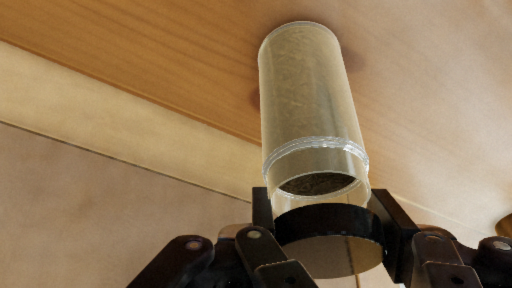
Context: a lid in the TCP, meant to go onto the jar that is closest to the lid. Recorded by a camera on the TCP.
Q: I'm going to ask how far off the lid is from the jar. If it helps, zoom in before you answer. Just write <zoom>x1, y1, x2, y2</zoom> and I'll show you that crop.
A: <zoom>220, 88, 420, 288</zoom>
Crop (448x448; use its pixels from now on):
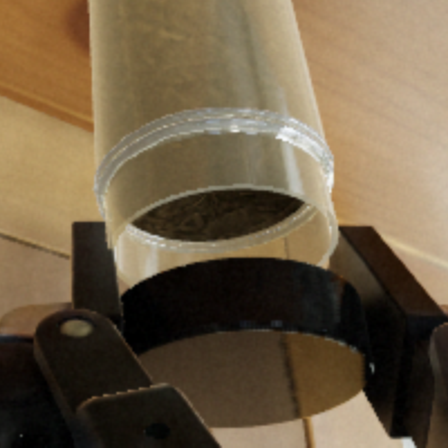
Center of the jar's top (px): [221, 249]
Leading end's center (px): [232, 318]
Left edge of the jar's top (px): [108, 262]
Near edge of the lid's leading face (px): [223, 256]
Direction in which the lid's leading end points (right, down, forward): [0.00, -0.79, 0.62]
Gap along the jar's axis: 8 mm
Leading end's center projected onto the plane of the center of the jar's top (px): [226, 279]
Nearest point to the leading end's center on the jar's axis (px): [227, 289]
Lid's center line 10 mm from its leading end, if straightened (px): [239, 371]
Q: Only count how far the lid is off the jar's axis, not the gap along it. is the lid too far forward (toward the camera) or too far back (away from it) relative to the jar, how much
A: too far back, 11 mm
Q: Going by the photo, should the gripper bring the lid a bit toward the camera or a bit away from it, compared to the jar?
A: A bit toward the camera, 11 mm.
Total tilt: 1 degree
